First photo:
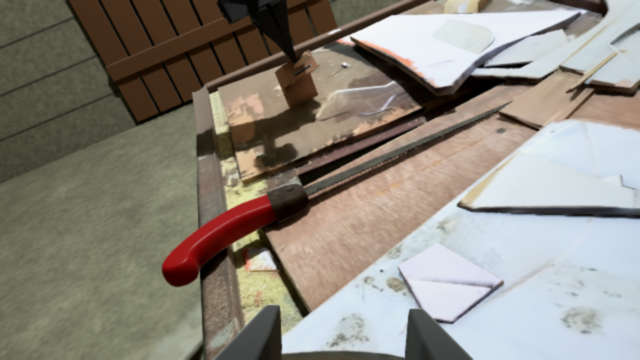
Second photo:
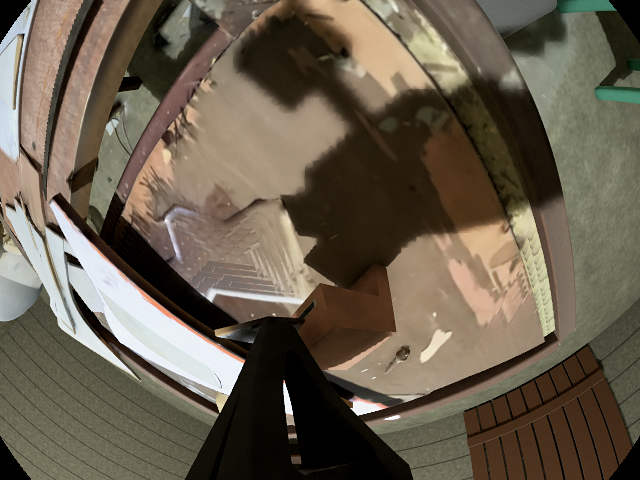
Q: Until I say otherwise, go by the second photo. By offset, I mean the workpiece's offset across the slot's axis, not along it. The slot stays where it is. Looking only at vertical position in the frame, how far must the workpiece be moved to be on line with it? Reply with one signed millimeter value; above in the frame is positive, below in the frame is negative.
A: +5.4 mm

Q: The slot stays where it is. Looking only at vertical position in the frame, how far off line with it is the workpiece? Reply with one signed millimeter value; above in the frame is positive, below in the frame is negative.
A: -5.4 mm

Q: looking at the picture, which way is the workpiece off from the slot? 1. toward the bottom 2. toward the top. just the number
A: 1

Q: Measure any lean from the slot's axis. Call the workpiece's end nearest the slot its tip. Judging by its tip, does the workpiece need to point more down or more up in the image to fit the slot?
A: down

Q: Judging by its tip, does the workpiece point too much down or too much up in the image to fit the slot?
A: up

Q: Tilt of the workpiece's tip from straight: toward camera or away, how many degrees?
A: Away, 5°

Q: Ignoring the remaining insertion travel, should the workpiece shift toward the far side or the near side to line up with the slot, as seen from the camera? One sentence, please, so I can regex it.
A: It should shift toward the far side.
